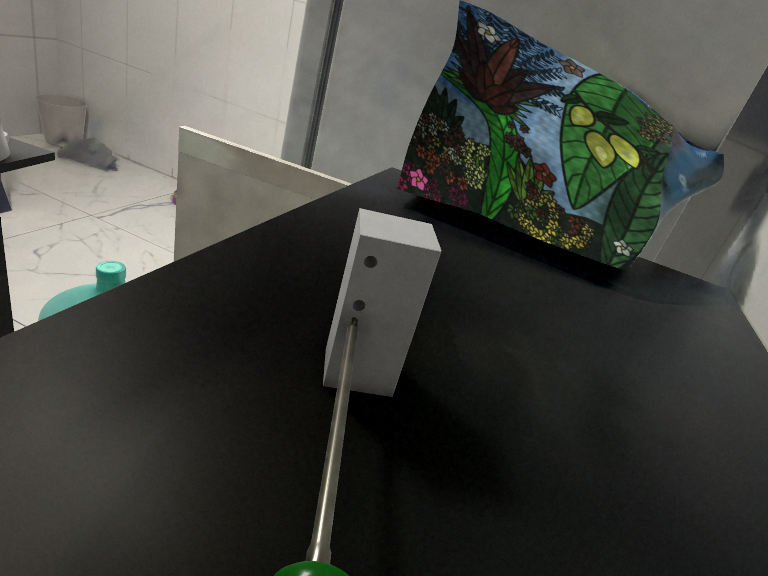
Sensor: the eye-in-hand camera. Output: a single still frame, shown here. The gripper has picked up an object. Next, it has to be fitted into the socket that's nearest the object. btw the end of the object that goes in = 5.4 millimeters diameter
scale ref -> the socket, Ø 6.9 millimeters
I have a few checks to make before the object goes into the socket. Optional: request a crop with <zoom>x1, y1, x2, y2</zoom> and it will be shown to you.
<zoom>300, 280, 400, 380</zoom>
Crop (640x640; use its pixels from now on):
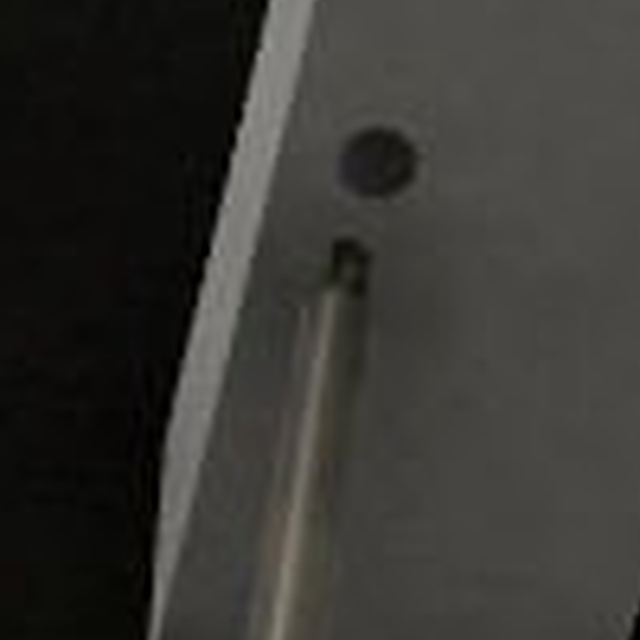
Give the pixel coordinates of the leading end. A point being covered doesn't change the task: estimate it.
(347, 241)
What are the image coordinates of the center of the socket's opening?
(377, 163)
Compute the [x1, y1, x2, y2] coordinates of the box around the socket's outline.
[336, 128, 419, 198]
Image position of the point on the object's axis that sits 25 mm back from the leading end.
(323, 393)
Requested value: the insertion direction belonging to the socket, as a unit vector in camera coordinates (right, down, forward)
[-0.05, -0.49, 0.87]
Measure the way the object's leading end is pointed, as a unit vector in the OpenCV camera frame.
[0.02, -0.41, 0.91]
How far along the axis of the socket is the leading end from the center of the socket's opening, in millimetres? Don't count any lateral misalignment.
2.2 mm
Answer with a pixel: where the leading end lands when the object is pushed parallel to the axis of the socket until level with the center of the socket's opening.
(347, 227)
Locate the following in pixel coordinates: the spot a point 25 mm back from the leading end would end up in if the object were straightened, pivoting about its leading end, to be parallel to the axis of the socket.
(348, 417)
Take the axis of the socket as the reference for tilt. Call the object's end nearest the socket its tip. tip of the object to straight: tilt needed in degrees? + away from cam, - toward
-5°
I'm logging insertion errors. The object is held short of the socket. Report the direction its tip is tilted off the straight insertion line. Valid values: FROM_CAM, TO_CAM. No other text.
FROM_CAM
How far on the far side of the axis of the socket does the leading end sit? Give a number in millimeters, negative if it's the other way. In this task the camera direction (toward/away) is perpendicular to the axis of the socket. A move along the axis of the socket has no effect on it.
+6.3
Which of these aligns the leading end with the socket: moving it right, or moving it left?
right
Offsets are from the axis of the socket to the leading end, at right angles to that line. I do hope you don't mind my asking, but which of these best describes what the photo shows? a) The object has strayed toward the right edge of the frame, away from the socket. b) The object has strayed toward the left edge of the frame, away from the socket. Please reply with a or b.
b
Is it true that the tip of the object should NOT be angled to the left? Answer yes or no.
no
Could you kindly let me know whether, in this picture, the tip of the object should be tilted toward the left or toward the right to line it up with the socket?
The tip should be tilted toward the left.
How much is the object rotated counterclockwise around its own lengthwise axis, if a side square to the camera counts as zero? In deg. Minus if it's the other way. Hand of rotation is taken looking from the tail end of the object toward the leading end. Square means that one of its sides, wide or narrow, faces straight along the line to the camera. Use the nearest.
-3
